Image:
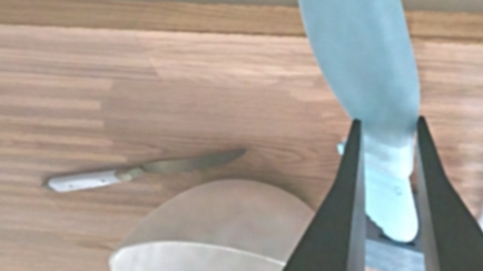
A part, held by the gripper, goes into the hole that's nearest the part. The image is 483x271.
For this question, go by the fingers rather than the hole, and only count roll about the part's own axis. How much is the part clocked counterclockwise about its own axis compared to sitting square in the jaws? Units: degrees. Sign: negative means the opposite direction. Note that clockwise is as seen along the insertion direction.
-23

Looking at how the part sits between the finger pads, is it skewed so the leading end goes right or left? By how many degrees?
Right, 1°

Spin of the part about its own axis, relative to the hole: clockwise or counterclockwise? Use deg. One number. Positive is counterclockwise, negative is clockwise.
-4

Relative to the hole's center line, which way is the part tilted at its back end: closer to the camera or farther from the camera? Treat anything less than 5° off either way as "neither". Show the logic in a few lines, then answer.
If it were straight, the part would be seen about 27° from end-on
It's seen about 12° from end-on
Its back end leans 27 - 12 = 15° closer to the camera, so its leading end points farther from the camera
Answer: Closer
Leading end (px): (396, 239)
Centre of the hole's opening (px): (396, 240)
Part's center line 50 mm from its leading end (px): (394, 223)
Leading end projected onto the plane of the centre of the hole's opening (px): (396, 240)
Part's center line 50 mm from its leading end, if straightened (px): (391, 205)
